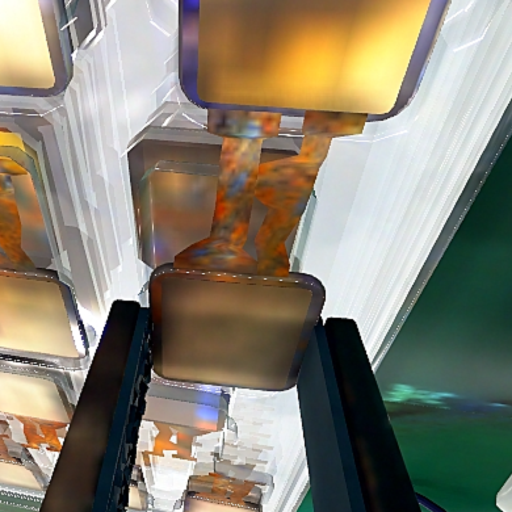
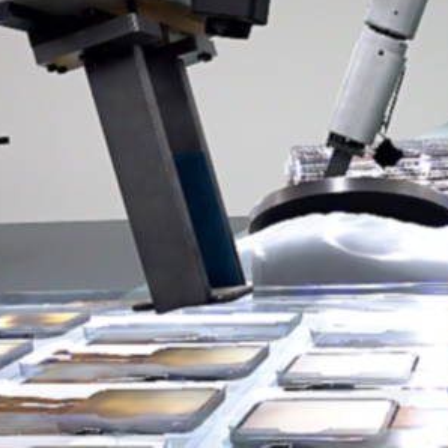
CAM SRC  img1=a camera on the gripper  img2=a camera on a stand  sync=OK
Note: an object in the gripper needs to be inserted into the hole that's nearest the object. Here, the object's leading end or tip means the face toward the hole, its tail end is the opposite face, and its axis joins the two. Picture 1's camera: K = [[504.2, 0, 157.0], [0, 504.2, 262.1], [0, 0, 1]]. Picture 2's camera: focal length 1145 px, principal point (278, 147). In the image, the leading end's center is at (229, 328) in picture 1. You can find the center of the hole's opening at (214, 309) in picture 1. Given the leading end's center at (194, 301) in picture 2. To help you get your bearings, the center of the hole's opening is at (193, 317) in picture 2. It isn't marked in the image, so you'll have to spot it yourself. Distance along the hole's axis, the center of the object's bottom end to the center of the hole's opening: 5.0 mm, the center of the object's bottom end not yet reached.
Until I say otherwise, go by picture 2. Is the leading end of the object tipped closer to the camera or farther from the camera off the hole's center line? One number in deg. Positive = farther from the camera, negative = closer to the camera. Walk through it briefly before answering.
If it were straight, the object would be seen about 80° from end-on
It's seen about 85° from end-on
Its tail end leans 85 - 80 = 5° farther from the camera, so its leading end points closer to the camera
Answer: -5
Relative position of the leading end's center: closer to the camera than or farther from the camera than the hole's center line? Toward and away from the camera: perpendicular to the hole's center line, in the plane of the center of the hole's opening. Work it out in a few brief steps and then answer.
Picture 2: leading end at (194, 301), hole at (193, 317)
Picture 1: leading end at (229, 328), hole at (214, 309)
Let g be the gap along the axis, d the offset away from picture 2's camera, and s the offset to the right in picture 2
s ≈ 0.7 mm
In picture 2 it looks 5.6 mm out along the axis: 0.98 g + 0.18 d = 5.6
In picture 1 it looks 3.6 mm across the axis (right is positive): 0.94 d + 0.33 s = 3.6
Solving: g = 5.1 mm, d = 3.6 mm
Answer: farther
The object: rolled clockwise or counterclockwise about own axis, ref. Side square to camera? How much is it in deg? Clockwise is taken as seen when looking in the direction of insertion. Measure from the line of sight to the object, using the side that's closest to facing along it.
clockwise, 19 degrees
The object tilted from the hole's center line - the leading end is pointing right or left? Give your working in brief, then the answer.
Leading end at (194, 301)
10 mm back along its center line: (191, 274)
If it were straight, that would be at (192, 274)
The difference has a component of 1.8 px left
At about 2.77 px/mm, that's 1.8 / 2.77 = 0.6 mm
Its tail end leans asin(0.6 / 10) = 3° that way, so its leading end points right
Answer: right
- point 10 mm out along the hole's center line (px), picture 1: (209, 347)
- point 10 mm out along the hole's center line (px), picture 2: (191, 289)
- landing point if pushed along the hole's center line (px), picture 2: (195, 315)
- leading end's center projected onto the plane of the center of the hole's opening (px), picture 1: (231, 310)
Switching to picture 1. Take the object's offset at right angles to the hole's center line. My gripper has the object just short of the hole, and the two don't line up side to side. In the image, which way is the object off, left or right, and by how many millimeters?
Right, 3.6 mm
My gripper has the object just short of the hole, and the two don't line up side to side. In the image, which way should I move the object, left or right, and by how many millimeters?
Left, 3.6 mm
